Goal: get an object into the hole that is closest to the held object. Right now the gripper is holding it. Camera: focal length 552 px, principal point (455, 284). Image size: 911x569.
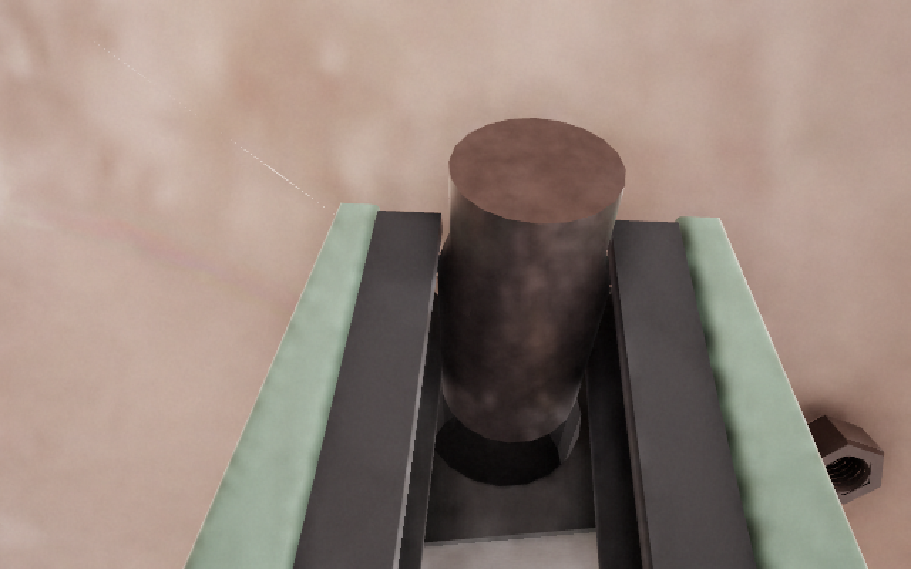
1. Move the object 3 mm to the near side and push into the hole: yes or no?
Yes. It's already straight, so go ahead.

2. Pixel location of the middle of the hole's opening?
(501, 408)

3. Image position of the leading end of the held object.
(508, 379)

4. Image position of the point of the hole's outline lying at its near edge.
(491, 485)

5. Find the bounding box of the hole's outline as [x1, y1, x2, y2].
[422, 343, 581, 486]

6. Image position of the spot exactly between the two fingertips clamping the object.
(519, 284)

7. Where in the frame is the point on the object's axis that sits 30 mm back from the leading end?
(528, 227)

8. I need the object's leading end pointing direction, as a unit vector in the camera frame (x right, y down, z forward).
[0.00, 0.67, 0.74]

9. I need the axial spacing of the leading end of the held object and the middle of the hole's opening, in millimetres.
3 mm

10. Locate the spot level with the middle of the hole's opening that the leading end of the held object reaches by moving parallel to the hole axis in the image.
(507, 389)

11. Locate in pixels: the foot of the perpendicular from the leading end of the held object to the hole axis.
(502, 398)

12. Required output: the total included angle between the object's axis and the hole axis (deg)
0.9°
